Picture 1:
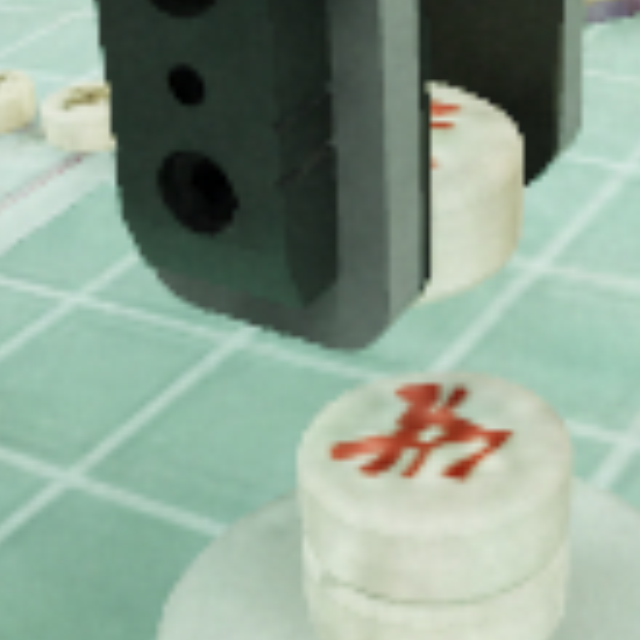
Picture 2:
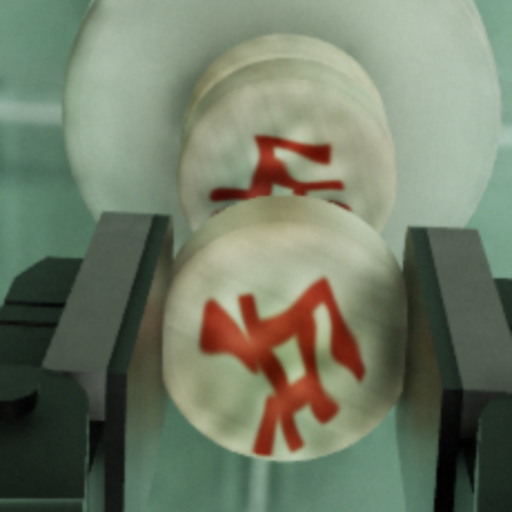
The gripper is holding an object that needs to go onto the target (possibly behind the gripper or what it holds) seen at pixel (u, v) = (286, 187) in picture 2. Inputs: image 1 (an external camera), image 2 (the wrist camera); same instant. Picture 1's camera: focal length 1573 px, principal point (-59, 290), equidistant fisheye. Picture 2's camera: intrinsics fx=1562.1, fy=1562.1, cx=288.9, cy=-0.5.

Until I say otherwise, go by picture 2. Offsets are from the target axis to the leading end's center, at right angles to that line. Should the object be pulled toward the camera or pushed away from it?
pulled
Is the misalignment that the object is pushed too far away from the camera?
Yes
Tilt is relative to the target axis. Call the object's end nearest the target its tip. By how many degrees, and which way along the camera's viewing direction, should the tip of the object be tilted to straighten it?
3.2° toward the camera
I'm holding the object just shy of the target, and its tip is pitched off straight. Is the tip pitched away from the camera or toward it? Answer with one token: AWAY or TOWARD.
AWAY
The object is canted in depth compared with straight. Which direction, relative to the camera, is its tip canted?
Away from the camera
